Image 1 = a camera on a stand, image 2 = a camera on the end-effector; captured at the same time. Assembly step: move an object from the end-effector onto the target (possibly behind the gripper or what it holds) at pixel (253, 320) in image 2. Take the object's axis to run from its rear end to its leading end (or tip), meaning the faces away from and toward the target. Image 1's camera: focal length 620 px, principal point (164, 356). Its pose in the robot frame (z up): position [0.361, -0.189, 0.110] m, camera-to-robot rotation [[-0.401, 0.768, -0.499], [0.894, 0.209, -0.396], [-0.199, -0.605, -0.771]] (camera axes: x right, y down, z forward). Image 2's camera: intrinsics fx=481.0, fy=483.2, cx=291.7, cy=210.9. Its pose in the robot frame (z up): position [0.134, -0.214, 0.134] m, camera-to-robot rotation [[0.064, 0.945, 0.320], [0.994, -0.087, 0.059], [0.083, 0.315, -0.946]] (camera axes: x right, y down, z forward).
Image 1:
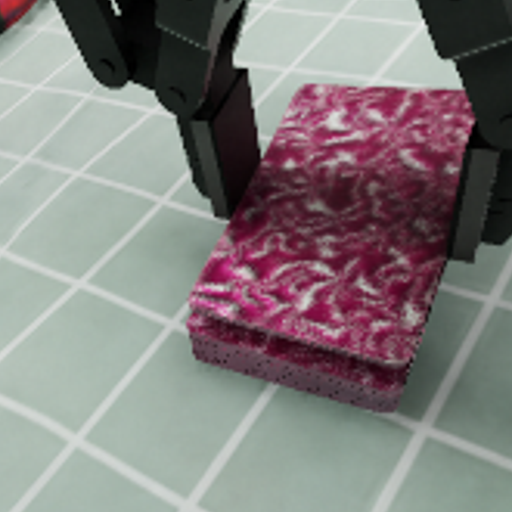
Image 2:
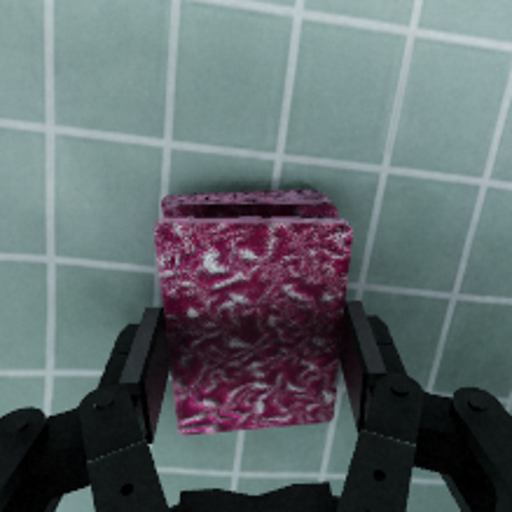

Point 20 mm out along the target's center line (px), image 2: (254, 353)
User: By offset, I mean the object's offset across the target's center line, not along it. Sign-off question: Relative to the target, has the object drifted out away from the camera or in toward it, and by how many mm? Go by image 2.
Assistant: In toward the camera, 2.8 mm
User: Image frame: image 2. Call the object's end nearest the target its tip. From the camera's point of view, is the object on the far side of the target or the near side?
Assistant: The near side
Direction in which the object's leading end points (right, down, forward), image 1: [0.28, 0.47, 0.84]
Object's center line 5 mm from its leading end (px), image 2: (255, 340)
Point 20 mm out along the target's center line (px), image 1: (340, 189)
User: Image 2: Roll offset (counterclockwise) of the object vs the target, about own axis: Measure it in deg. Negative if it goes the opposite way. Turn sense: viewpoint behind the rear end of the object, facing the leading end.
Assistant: 0
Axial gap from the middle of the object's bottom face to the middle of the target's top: 11.2 mm
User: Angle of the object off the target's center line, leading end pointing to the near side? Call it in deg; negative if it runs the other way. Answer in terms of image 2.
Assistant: 10
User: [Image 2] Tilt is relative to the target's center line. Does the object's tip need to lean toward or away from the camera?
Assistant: It needs to lean away from the camera.
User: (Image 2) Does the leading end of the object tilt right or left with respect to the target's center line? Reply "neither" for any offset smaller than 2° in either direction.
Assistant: neither
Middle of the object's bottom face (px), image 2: (255, 330)
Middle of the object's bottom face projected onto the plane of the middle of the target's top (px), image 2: (254, 313)
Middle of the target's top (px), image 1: (339, 245)
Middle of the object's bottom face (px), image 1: (344, 209)
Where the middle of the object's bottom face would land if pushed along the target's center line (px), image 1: (343, 239)
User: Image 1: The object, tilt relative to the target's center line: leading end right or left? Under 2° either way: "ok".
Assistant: Right
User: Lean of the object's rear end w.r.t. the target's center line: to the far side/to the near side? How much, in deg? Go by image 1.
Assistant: 9° to the near side
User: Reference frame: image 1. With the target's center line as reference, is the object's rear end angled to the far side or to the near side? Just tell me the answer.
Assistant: Near side
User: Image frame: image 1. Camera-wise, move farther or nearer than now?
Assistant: Nearer
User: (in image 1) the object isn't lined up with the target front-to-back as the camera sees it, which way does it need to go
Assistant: forward, toward the camera
